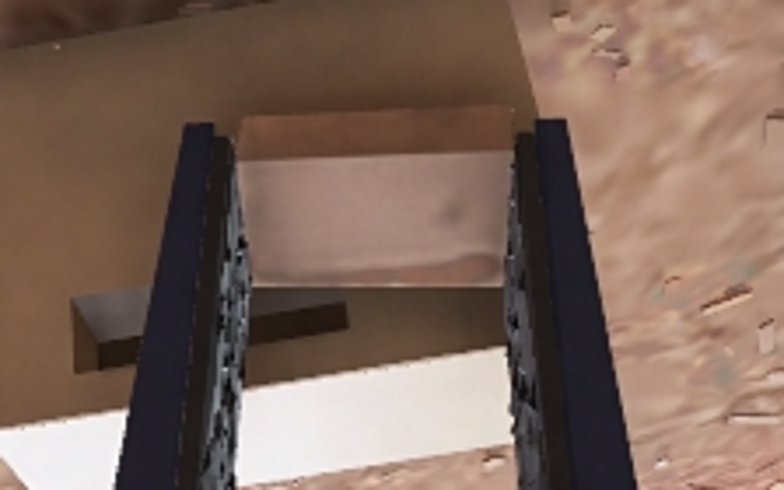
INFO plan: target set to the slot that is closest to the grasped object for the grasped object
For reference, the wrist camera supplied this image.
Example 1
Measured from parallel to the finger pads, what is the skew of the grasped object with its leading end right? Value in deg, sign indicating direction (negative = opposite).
4
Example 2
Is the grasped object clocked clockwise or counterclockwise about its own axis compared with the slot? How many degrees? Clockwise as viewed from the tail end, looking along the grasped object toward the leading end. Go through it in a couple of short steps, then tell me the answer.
Across its leading end, its midline runs from (255, 271) to (503, 264)
Matched to the slot, that would run from (254, 287) to (501, 249)
So it's rolled about 10° clockwise
So: clockwise, 10°
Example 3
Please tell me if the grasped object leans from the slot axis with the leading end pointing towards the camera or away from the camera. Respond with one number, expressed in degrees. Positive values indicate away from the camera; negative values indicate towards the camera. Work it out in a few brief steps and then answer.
If it were straight, the grasped object would be seen about 30° from end-on
It's seen about 43° from end-on
Its tail end leans 43 - 30 = 13° away from the camera, so its leading end points towards the camera
So: -13
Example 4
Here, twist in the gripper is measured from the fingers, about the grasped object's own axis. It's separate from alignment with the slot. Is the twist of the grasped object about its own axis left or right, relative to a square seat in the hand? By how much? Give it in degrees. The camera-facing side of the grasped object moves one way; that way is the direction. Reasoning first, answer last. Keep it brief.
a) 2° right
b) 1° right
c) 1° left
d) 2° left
Across its leading end, its midline runs from (255, 271) to (503, 264)
Square in the fingers, that would run from (254, 274) to (503, 261)
So it's rolled about 2° left
So: d
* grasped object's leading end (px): (377, 268)
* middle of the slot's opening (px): (206, 313)
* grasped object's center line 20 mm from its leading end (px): (364, 155)
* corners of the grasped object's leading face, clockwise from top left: (257, 249), (502, 242), (504, 287), (252, 293)
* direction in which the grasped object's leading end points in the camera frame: [0.14, 0.67, 0.73]
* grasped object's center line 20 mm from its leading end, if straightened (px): (366, 184)
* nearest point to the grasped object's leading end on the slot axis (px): (199, 293)
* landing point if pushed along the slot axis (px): (380, 288)
